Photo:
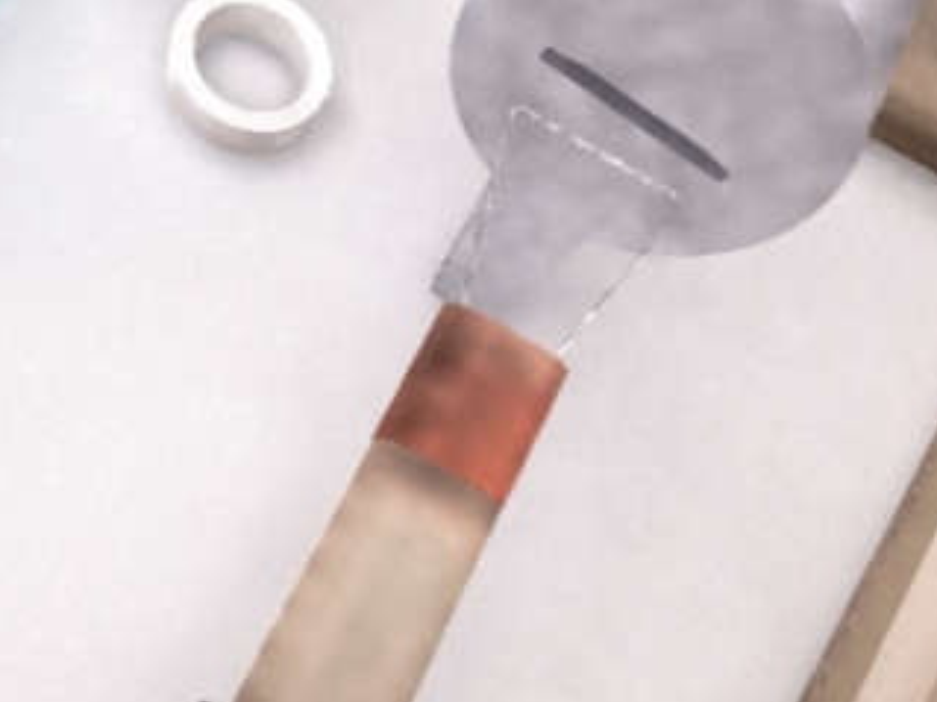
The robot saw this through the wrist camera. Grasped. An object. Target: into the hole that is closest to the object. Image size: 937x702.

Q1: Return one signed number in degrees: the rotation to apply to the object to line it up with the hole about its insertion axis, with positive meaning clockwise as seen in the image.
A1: 6
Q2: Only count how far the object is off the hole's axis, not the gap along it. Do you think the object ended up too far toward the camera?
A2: No
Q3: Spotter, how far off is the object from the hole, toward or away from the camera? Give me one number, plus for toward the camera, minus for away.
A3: -9.4 mm
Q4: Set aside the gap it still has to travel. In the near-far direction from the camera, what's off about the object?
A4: It's too far from the camera.
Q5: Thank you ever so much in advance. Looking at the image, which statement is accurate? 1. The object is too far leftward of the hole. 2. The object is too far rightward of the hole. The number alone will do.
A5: 1
